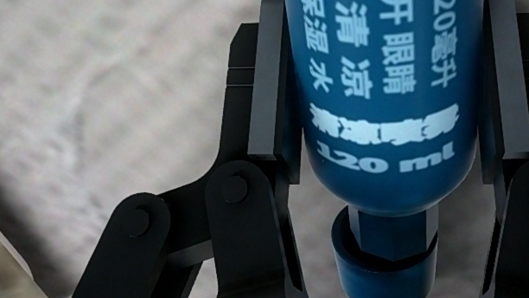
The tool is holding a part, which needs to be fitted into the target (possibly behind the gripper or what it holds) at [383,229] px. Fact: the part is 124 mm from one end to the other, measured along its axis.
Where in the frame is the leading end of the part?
(393, 227)
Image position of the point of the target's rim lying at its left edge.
(338, 231)
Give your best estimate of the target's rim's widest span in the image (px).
90 px
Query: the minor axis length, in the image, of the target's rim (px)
67 px
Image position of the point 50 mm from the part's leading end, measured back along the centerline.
(385, 61)
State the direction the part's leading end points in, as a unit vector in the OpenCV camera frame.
[0.10, 0.83, 0.54]
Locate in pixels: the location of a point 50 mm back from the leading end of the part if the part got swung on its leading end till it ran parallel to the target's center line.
(384, 61)
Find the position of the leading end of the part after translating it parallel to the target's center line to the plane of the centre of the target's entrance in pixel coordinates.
(394, 235)
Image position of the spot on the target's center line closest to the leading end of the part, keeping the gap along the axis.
(383, 221)
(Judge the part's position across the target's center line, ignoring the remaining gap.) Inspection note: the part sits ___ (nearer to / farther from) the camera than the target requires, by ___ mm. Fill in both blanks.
Nearer to, 2.2 mm
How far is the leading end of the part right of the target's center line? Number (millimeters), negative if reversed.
2.6
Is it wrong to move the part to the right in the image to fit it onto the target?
Yes
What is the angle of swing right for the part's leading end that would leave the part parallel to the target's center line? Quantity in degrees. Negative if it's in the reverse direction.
0
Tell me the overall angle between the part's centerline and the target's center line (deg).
0°
